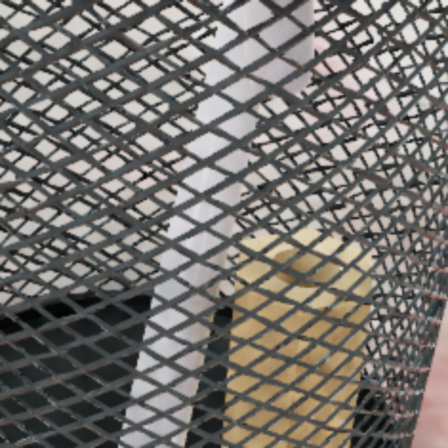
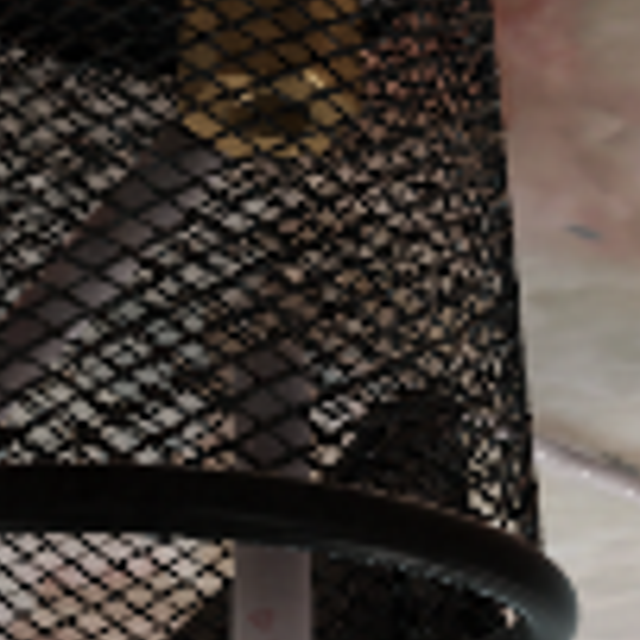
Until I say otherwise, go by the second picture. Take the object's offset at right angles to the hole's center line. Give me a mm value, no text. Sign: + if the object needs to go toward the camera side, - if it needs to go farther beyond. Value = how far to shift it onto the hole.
4.9

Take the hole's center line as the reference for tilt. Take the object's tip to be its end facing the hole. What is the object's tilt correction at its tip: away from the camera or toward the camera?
The tip needs 6° away from the camera.

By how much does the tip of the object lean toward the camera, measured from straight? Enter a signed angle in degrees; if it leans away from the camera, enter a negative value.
6°
